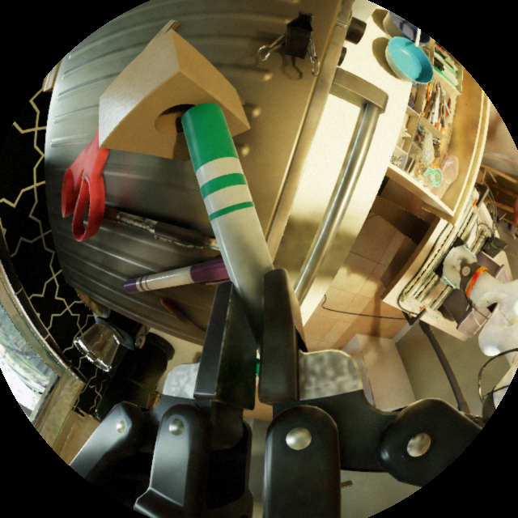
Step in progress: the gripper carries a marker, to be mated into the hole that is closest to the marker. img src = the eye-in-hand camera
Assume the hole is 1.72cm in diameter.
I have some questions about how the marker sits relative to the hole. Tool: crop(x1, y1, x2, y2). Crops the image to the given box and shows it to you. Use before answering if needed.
crop(50, 40, 270, 260)
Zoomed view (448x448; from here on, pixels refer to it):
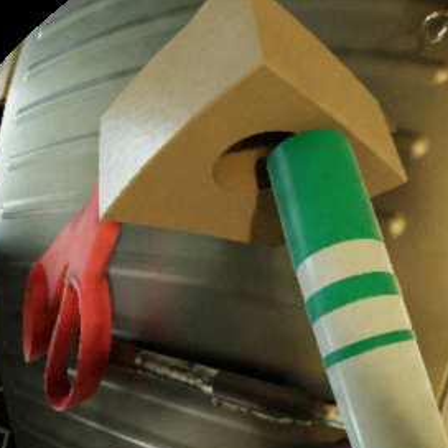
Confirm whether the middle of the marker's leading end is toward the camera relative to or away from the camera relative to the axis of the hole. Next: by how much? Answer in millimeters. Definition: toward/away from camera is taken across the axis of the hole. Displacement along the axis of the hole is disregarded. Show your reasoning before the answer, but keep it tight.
Leading end at (308, 154), hole at (262, 163)
Gap along the axis ≈ 0.3 mm
Pushed straight in, it lands at (308, 153)
Its miss has a component of 3.0 px away from the camera
Scale that way ≈ 3.16 px/mm
Offset = 3.0 / 3.16 = 0.9 mm
Answer: Away, 0.9 mm
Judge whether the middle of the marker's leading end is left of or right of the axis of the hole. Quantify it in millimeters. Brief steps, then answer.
Leading end at (308, 154), hole at (262, 163)
Gap along the axis ≈ 0.3 mm
Pushed straight in, it lands at (308, 153)
Its miss has a component of 46.7 px right
Scale that way ≈ 5.97 px/mm
Offset = 46.7 / 5.97 = 7.8 mm
Answer: Right, 7.8 mm
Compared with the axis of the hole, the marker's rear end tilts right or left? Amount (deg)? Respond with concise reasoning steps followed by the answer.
Leading end at (308, 154)
50 mm back along its center line: (396, 431)
If it were straight, that would be at (391, 432)
The difference has a component of 4.2 px right
At about 6.52 px/mm, that's 4.2 / 6.52 = 0.6 mm
Its rear end leans asin(0.6 / 50) = 1° that way, so its leading end points left
Answer: Right, 1°
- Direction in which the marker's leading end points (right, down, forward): [-0.31, -0.94, -0.16]
